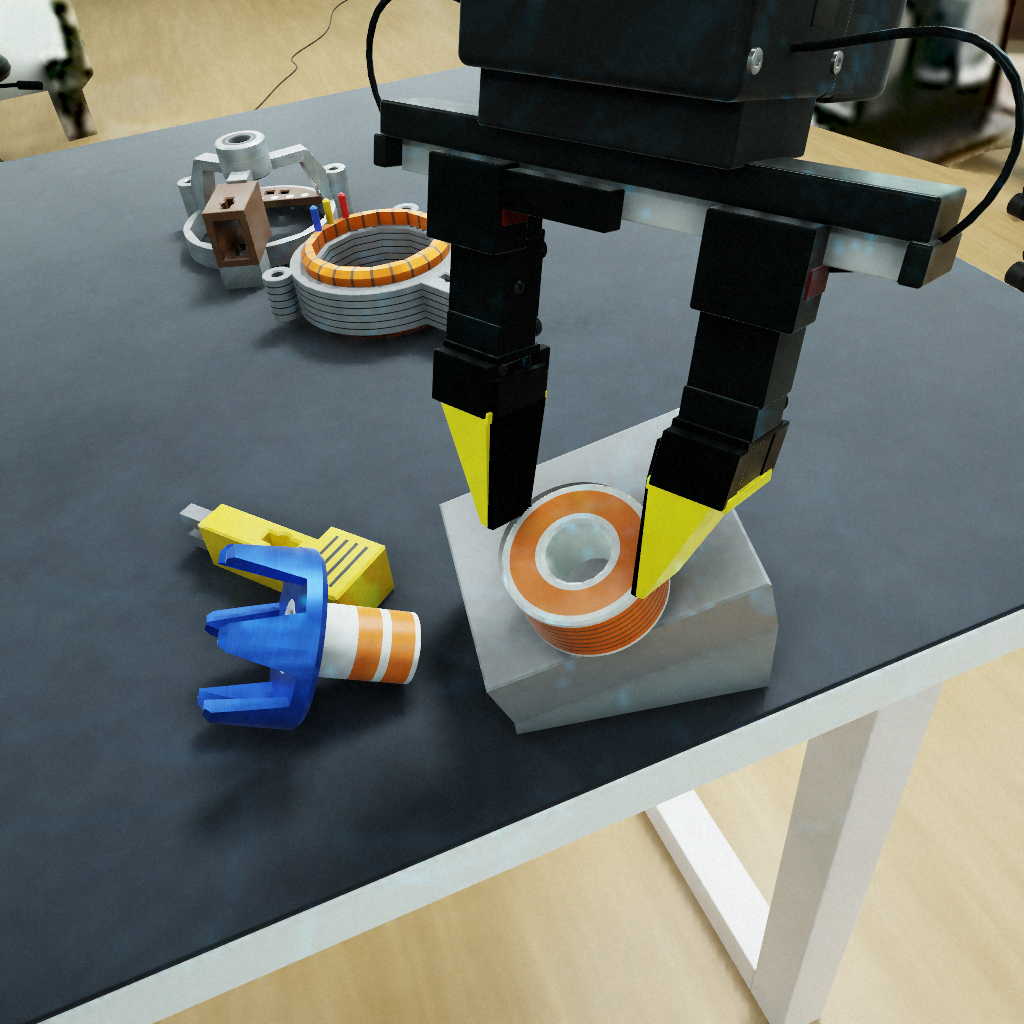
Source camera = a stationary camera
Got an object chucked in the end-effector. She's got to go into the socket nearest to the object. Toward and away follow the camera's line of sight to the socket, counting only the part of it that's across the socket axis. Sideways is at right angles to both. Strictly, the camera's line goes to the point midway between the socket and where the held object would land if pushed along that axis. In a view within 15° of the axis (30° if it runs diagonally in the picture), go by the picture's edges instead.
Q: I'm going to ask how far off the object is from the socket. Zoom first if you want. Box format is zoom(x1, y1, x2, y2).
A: zoom(510, 420, 880, 790)
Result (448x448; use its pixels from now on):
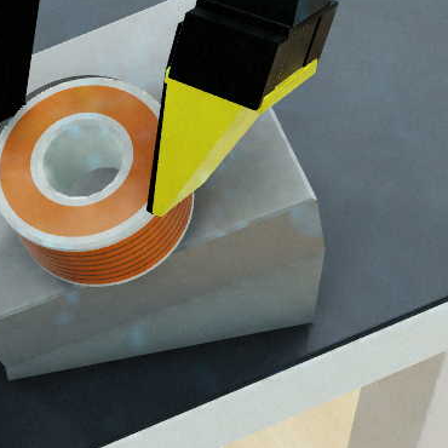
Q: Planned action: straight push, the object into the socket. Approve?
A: No. Move the object 17 mm further from the camera. Then push it straight in.
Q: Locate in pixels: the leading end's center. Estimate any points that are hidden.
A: (104, 203)
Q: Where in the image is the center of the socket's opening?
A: (74, 154)
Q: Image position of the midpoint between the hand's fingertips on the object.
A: (71, 184)
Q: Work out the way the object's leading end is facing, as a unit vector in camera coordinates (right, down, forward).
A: [0.30, 0.50, 0.81]
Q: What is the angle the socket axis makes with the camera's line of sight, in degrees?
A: 32.5
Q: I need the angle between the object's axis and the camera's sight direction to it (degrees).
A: 29.1
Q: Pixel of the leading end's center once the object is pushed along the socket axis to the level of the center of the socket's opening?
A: (105, 206)
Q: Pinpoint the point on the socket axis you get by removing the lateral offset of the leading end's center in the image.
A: (73, 151)
